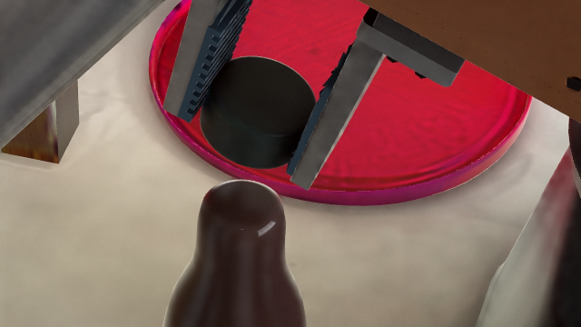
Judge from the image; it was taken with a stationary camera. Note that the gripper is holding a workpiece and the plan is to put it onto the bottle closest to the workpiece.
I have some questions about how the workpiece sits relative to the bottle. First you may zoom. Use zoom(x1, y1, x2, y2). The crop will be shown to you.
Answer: zoom(140, 30, 370, 260)
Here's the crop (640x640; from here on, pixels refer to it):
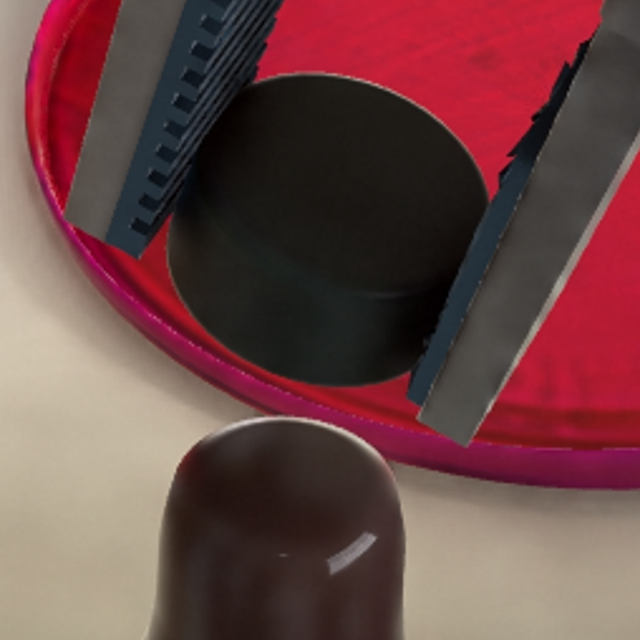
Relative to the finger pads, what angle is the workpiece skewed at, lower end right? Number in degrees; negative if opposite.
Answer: +2
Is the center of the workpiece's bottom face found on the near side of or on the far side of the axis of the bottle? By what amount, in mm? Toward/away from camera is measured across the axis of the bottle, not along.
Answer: Far side, 2.4 mm
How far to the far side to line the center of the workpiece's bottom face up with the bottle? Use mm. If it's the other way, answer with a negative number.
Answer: -2.4
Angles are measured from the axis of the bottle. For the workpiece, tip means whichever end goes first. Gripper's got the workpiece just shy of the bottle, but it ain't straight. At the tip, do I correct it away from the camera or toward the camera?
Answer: Toward
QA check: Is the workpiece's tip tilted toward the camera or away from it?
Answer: The tip is tilted 6° away from the camera.
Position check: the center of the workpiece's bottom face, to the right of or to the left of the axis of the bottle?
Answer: Right
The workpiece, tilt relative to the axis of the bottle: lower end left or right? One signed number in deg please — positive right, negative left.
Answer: -13
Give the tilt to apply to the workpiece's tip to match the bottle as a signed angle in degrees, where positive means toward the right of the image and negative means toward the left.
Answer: +13°
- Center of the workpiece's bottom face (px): (310, 275)
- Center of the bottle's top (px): (285, 478)
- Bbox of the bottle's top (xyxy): [188, 413, 382, 546]
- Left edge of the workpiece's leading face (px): (163, 243)
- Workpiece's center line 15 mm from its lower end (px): (347, 178)
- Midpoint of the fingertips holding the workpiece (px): (313, 255)
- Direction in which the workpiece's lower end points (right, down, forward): [-0.28, 0.65, 0.71]
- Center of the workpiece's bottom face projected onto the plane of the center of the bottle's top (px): (298, 464)
